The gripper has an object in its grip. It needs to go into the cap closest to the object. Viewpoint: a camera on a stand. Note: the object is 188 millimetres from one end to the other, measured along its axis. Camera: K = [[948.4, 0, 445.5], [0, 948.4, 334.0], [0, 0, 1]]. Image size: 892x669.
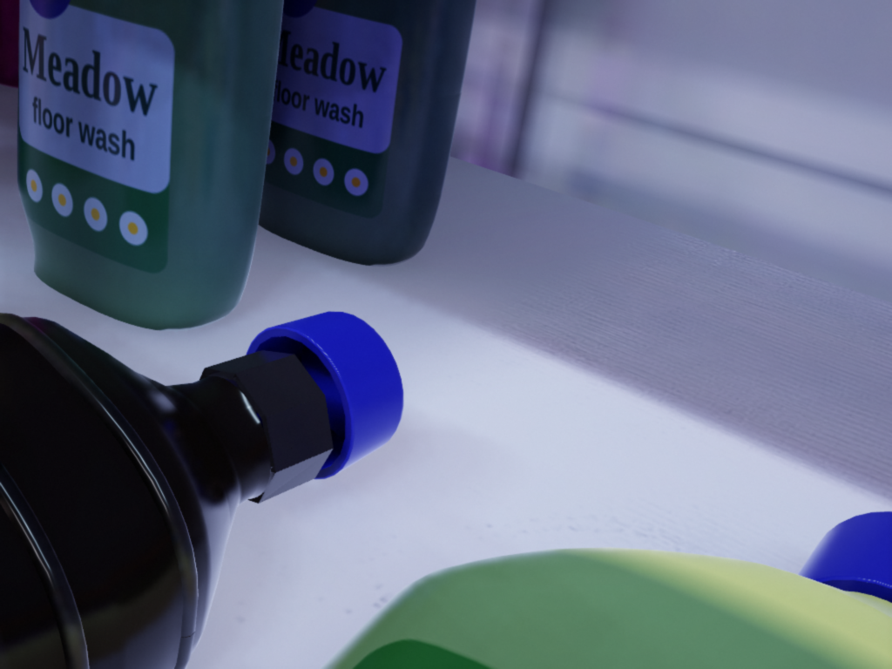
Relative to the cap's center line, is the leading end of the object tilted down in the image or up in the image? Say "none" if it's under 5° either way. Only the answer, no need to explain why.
none
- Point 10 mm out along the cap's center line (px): (256, 420)

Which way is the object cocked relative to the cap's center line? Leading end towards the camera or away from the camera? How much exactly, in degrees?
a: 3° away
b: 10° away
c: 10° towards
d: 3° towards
d

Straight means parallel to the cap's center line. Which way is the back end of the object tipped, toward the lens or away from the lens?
Away from the lens

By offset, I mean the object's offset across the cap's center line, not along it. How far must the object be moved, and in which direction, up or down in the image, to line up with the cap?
1.3 mm up

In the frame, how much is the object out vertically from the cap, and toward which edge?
1.3 mm, toward the bottom edge
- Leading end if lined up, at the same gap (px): (280, 410)
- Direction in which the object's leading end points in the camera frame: [0.69, -0.24, 0.69]
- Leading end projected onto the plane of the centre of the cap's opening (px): (303, 407)
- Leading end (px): (288, 413)

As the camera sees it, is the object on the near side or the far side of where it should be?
the near side

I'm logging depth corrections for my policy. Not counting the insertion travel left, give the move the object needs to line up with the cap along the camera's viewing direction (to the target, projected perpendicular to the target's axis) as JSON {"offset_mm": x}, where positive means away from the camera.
{"offset_mm": 2.1}
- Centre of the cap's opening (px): (294, 404)
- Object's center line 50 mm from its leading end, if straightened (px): (52, 517)
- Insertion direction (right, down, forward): [0.63, -0.27, 0.73]
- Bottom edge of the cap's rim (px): (323, 469)
